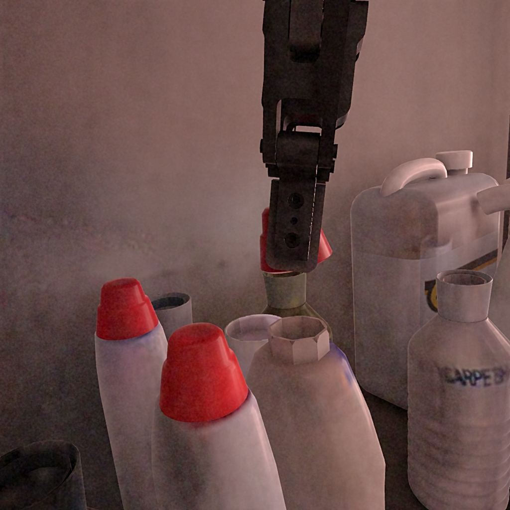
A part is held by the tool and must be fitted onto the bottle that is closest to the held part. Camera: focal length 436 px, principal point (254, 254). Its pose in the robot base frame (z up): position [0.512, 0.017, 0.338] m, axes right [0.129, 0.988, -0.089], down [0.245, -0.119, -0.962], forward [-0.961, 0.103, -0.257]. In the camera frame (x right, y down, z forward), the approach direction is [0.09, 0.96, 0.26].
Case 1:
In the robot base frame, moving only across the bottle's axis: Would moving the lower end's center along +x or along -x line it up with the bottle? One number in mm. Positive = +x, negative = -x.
12.8

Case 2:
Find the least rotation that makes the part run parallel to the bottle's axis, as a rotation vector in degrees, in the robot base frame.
[-9, 3, 0]

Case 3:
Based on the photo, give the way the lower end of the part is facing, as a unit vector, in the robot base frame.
[0.06, 0.16, -0.99]

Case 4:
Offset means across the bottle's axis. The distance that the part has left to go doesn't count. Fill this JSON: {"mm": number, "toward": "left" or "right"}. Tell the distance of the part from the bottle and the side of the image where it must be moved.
{"mm": 1.7, "toward": "left"}

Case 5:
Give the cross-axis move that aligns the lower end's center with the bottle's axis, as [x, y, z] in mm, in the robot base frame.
[12.8, -4.4, 0.0]

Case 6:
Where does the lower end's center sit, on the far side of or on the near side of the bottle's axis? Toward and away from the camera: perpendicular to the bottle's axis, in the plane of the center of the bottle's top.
far side

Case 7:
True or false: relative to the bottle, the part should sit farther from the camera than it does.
False

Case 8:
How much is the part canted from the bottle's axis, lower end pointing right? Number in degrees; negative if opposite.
10

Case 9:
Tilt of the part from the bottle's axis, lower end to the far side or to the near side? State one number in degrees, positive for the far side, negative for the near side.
-1

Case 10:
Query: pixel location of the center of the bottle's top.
(297, 327)

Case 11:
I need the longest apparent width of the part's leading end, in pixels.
74

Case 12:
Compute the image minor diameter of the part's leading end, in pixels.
18

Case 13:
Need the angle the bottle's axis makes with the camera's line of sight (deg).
65

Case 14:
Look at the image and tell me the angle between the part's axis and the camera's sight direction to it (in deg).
75

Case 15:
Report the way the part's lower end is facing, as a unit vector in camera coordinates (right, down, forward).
[0.25, 0.94, 0.22]

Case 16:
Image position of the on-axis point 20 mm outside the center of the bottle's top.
(294, 286)

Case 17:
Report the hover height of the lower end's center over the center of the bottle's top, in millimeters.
28.1

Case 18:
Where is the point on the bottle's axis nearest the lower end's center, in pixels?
(293, 269)

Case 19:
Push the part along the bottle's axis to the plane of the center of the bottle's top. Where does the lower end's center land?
(300, 315)
